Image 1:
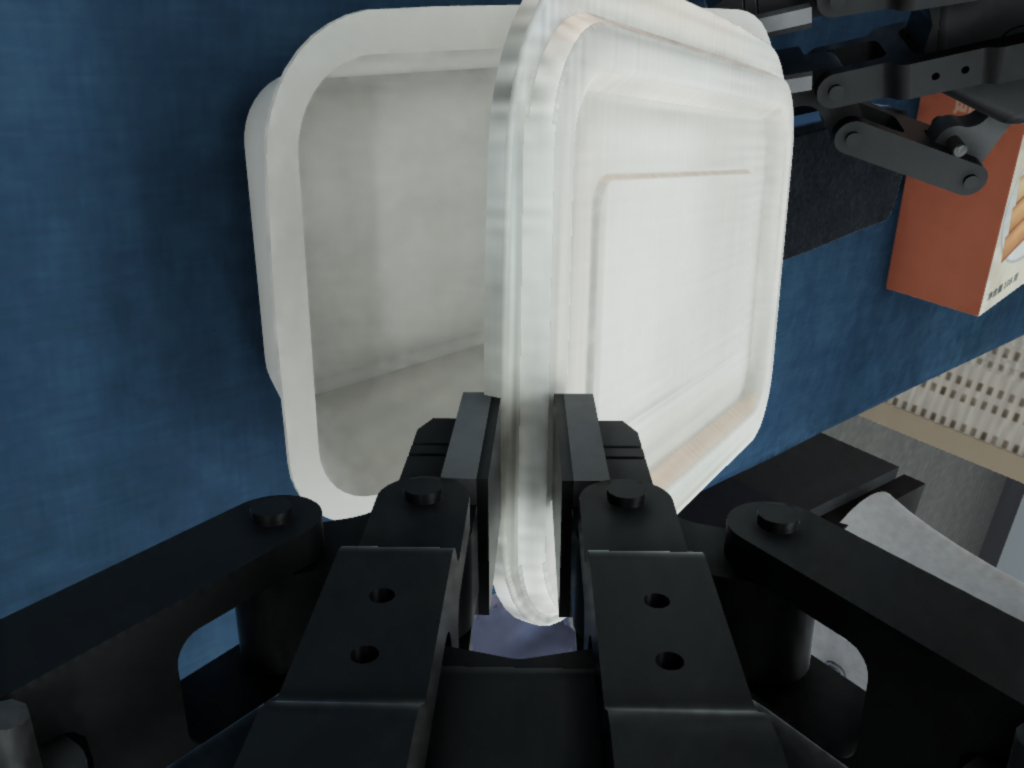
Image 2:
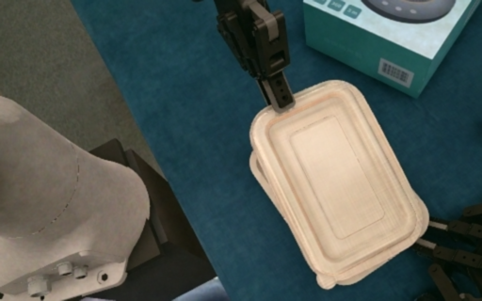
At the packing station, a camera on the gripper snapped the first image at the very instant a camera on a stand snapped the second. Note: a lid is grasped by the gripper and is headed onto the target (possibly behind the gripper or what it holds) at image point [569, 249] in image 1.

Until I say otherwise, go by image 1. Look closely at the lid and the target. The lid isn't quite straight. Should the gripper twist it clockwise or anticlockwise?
anticlockwise
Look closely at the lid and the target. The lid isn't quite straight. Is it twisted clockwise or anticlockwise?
clockwise
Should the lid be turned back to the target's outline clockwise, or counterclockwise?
counterclockwise
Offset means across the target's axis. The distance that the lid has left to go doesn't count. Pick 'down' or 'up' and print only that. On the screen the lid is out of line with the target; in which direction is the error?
up
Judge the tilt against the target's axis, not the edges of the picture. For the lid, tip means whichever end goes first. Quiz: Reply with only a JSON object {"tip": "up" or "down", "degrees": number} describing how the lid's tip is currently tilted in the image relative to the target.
{"tip": "down", "degrees": 14}
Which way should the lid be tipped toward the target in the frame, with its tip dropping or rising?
rising
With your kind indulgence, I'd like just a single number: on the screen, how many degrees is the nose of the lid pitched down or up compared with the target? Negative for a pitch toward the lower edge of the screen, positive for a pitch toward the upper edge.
-14°
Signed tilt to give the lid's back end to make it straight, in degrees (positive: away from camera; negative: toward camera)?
-14°
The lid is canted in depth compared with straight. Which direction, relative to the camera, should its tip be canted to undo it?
Away from the camera
